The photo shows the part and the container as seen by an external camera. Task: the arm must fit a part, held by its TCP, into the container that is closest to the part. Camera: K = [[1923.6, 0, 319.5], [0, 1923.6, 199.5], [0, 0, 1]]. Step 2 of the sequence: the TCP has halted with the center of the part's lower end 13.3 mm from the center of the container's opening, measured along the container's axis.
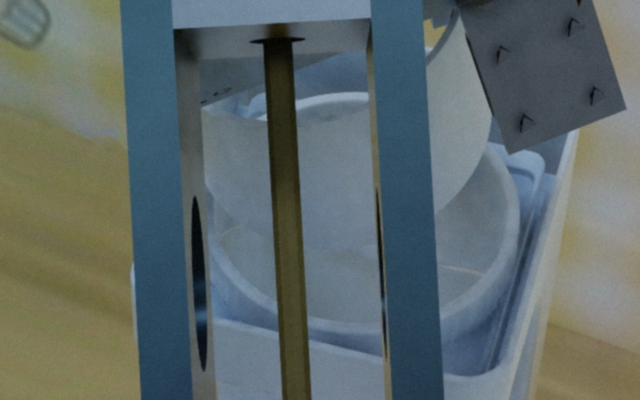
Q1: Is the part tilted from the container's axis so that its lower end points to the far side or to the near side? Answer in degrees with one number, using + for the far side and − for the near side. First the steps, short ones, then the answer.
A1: Lower end at [340, 116]
20 mm back along its center line: [328, 76]
If it were straight, that would be at [342, 64]
The difference has a component of 10.9 px to the near side
At about 2.68 px/mm, that's 10.9 / 2.68 = 4.1 mm
Its upper end leans asin(4.1 / 20) = 12° that way, so its lower end points to the far side
=> +12
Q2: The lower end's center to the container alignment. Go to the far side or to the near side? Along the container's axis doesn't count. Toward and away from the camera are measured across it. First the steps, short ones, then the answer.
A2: Lower end at [340, 116], container at [365, 183]
Gap along the axis ≈ 13.3 mm
Pushed straight in, it lands at [339, 149]
Its miss has a component of 33.4 px to the far side
Scale that way ≈ 2.69 px/mm
Offset = 33.4 / 2.69 = 12.4 mm
=> near side
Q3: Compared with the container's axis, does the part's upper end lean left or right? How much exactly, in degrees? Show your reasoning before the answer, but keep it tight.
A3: Lower end at [340, 116]
20 mm back along its center line: [328, 76]
If it were straight, that would be at [342, 64]
The difference has a component of 13.4 px left
At about 3.77 px/mm, that's 13.4 / 3.77 = 3.6 mm
Its upper end leans asin(3.6 / 20) = 10° that way, so its lower end points right
=> left, 10°
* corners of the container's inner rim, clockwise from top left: [254, 13], [583, 83], [497, 385], [125, 294]
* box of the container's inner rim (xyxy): [125, 13, 583, 385]
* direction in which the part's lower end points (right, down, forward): [0.17, 0.49, 0.86]
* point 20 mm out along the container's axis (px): [368, 134]
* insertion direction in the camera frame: [-0.02, 0.66, 0.75]
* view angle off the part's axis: 33°
